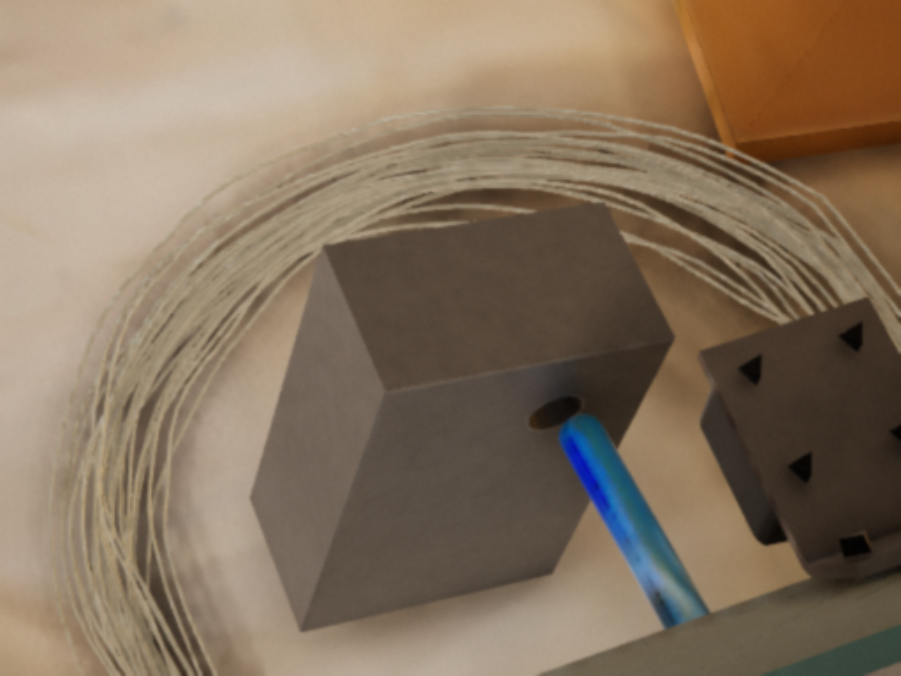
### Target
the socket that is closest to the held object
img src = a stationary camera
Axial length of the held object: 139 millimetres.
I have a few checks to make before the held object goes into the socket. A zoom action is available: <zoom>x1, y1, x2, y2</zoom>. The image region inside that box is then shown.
<zoom>470, 350, 690, 570</zoom>
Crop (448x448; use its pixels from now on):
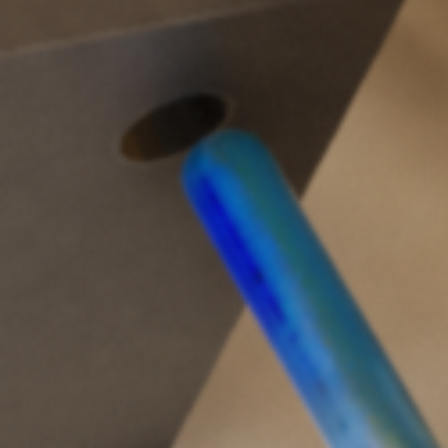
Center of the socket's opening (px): (173, 128)
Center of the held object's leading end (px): (214, 149)
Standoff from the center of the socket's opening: 3.4 mm
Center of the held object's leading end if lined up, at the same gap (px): (187, 156)
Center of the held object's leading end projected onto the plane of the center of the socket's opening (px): (201, 120)
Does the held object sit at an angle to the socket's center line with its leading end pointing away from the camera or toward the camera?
Away
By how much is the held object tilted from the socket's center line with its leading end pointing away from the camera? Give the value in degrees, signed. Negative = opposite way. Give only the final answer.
8
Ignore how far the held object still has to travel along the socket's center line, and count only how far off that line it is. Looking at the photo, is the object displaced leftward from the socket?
No
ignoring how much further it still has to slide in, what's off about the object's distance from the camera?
it's too far
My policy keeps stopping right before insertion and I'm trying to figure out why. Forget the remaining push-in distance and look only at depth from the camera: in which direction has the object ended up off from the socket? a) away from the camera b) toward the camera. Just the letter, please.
a
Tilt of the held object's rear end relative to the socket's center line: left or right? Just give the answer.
Right
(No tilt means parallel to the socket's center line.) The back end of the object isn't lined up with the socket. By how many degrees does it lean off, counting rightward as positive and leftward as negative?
+3°
